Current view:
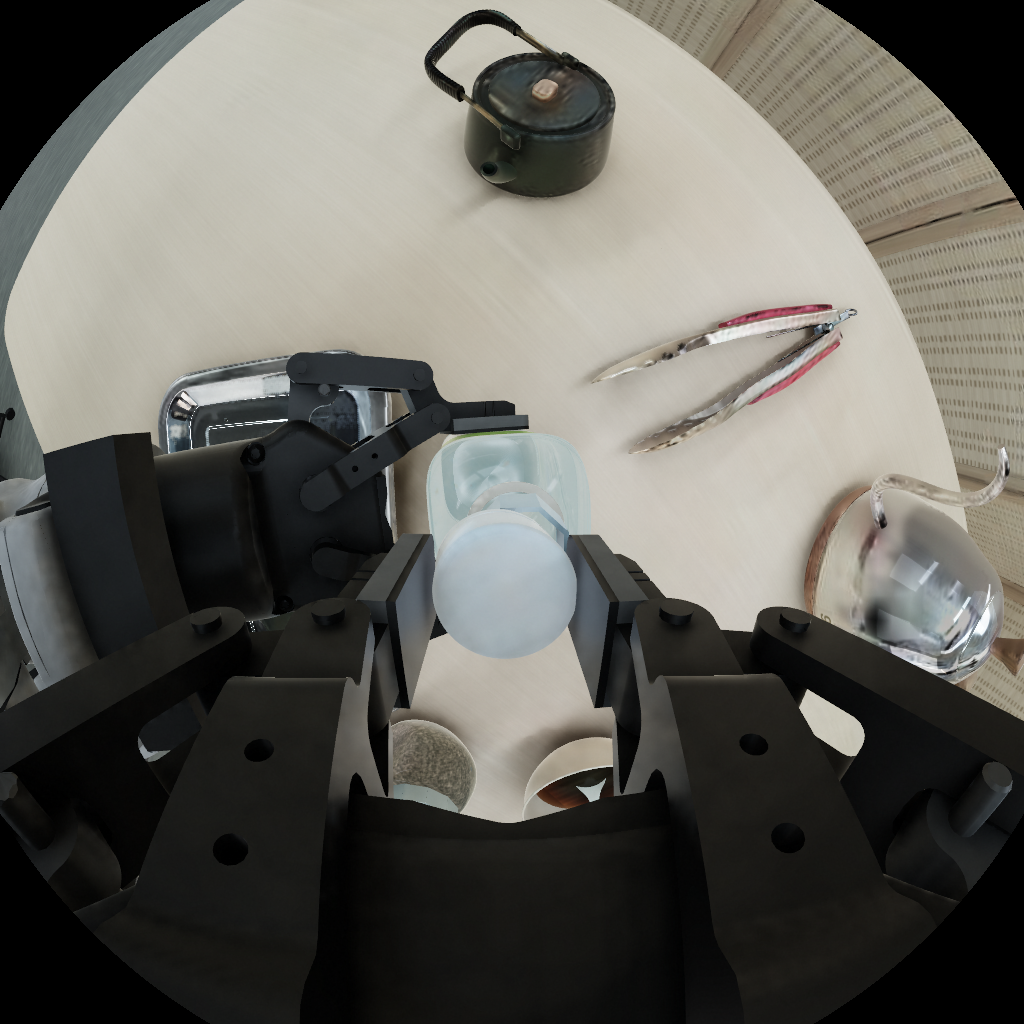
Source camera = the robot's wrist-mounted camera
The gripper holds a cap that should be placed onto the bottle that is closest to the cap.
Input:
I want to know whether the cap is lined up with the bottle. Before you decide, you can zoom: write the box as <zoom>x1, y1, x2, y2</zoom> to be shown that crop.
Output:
<zoom>390, 410, 670, 690</zoom>
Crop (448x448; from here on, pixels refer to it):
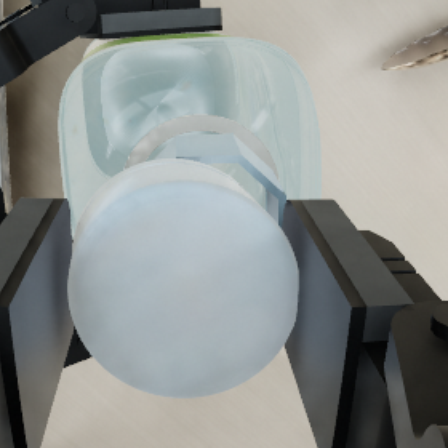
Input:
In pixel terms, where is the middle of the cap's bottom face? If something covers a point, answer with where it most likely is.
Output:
(172, 256)
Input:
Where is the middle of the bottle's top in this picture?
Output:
(210, 229)
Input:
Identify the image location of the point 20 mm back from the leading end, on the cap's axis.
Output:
(172, 300)
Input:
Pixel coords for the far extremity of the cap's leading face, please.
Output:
(178, 346)
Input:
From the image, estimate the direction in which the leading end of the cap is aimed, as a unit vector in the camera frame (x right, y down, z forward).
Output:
[-0.03, -0.15, 0.99]
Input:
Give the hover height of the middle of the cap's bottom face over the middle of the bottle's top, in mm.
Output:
6.1 mm
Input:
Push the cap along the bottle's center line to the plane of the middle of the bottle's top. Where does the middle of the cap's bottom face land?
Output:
(172, 242)
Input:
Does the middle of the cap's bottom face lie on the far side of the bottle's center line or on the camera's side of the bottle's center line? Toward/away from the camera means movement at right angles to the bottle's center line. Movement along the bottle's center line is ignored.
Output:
far side
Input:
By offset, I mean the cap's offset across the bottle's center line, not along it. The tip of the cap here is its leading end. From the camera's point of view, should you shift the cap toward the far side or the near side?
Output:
The near side
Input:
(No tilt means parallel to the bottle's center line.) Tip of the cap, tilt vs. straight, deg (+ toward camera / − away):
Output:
-5°
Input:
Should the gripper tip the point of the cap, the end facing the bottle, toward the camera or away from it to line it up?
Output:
Toward the camera
